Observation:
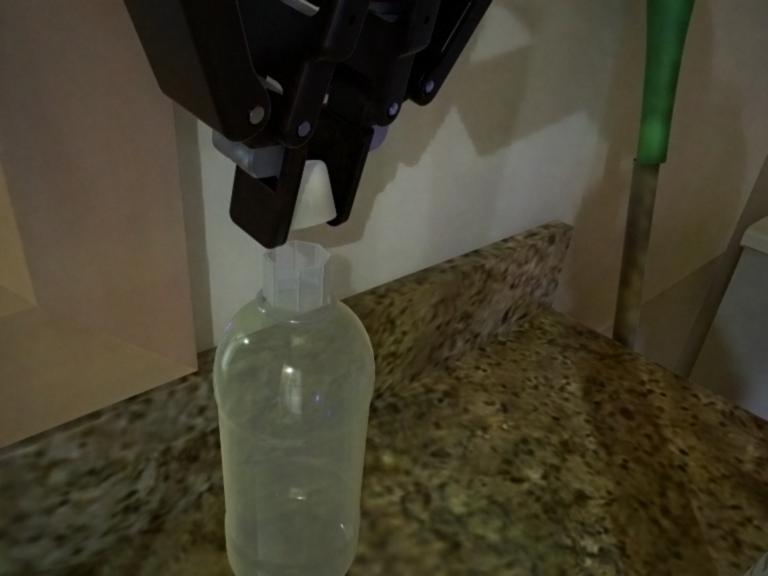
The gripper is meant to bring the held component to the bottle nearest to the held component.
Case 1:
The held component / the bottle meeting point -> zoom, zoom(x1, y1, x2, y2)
zoom(230, 160, 370, 300)
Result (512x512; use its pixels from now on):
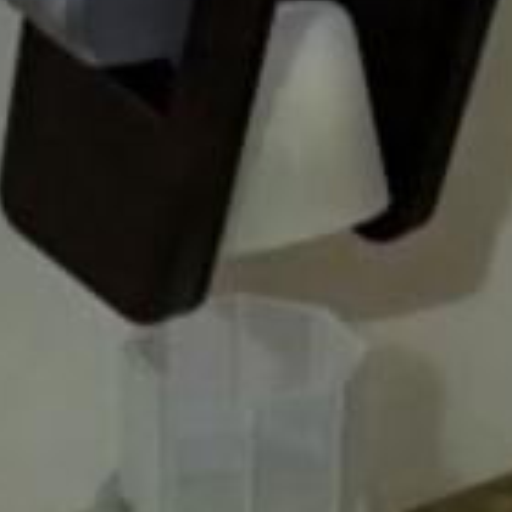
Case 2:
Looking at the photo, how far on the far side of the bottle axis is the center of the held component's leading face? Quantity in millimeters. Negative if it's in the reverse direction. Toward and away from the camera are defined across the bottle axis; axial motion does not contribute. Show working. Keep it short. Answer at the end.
Leading end at (242, 229), bottle at (245, 346)
Gap along the axis ≈ 7.7 mm
Pushed straight on, it lands at (241, 304)
Its miss has a component of 42.3 px farther from the camera
Scale that way ≈ 4.84 px/mm
Offset = 42.3 / 4.84 = 8.7 mm
So: 8.7
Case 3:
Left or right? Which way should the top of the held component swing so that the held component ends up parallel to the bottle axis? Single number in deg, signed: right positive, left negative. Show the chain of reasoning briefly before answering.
Leading end at (242, 229)
10 mm back along its center line: (220, 123)
If it were straight, that would be at (243, 129)
The difference has a component of 23.3 px left
At about 11.07 px/mm, that's 23.3 / 11.07 = 2.1 mm
Its top leans asin(2.1 / 10) = 12° that way, so its leading end points right
So: 12
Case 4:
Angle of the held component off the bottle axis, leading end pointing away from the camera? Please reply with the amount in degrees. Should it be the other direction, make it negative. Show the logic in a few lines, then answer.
If it were straight, the held component would be seen about 66° from end-on
It's seen about 81° from end-on
Its top leans 81 - 66 = 15° farther from the camera, so its leading end points closer to the camera
So: -15
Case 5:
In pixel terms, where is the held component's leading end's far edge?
(250, 205)
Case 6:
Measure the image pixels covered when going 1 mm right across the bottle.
11.0
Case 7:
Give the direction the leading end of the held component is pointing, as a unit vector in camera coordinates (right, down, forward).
[0.16, 0.94, 0.29]
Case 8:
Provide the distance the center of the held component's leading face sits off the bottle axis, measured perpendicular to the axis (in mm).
8.8
